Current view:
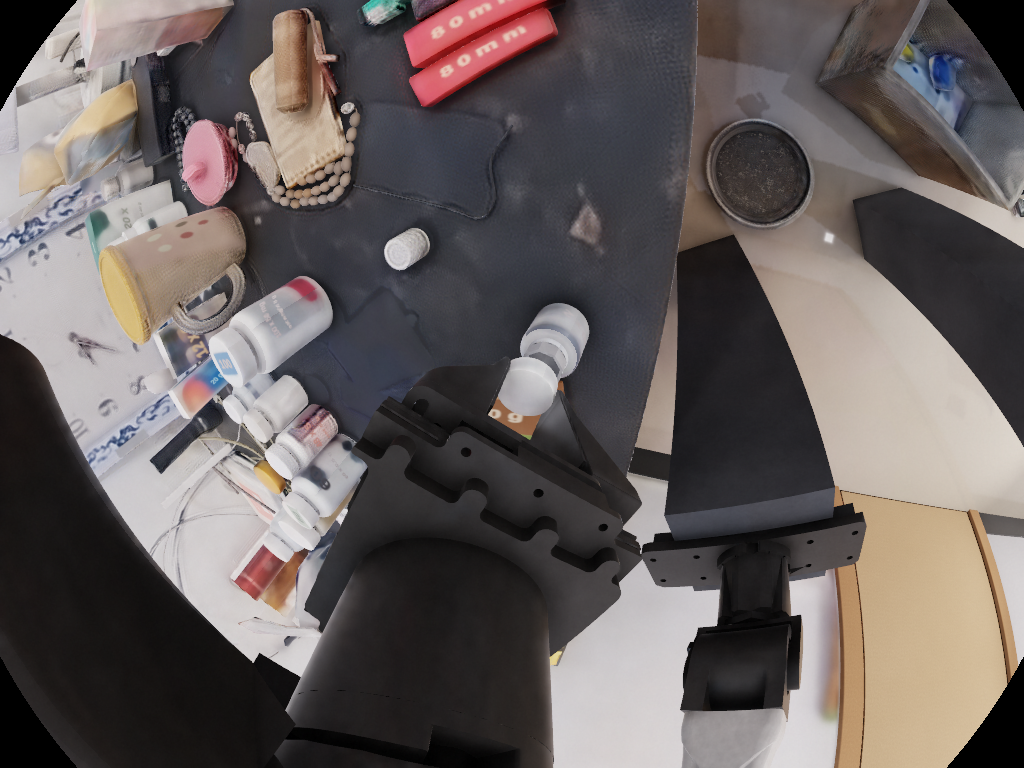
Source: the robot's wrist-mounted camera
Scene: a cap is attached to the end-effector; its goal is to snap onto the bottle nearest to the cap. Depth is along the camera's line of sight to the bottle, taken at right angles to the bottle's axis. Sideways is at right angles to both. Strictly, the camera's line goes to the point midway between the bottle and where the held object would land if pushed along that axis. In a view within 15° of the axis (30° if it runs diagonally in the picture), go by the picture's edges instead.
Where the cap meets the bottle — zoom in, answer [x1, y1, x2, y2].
[490, 320, 610, 440]
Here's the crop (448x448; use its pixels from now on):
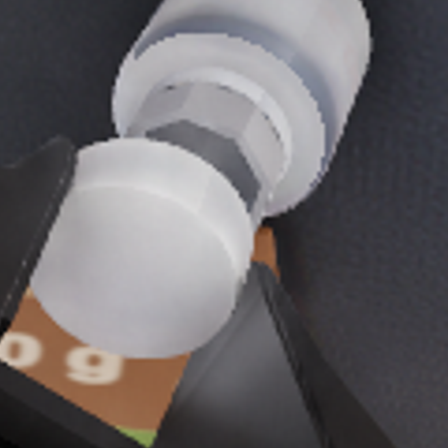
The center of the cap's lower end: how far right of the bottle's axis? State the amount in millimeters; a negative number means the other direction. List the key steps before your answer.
Leading end at (148, 222), bottle at (191, 180)
Gap along the axis ≈ 11.6 mm
Pushed straight on, it lands at (176, 172)
Its miss has a component of 16.9 px left
Scale that way ≈ 7.63 px/mm
Offset = 16.9 / 7.63 = 2.2 mm
So: -2.2
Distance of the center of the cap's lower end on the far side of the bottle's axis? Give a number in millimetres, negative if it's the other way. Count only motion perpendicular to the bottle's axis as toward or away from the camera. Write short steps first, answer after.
Leading end at (148, 222), bottle at (191, 180)
Gap along the axis ≈ 11.6 mm
Pushed straight on, it lands at (176, 172)
Its miss has a component of 0.2 px toward the camera
Scale that way ≈ 5.98 px/mm
Offset = 0.2 / 5.98 = 0.0 mm
So: 0.0
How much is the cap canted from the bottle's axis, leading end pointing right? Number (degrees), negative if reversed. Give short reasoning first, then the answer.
Leading end at (148, 222)
10 mm back along its center line: (130, 271)
If it were straight, that would be at (122, 269)
The difference has a component of 8.5 px right
At about 8.32 px/mm, that's 8.5 / 8.32 = 1.0 mm
Its tail end leans asin(1.0 / 10) = 6° that way, so its leading end points left
So: -6
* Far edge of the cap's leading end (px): (110, 293)
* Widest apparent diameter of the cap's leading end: 214 px
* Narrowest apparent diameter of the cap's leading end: 167 px
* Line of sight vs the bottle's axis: 38°
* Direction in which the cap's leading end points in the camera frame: [0.25, -0.60, 0.76]
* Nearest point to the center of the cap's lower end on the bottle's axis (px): (163, 231)
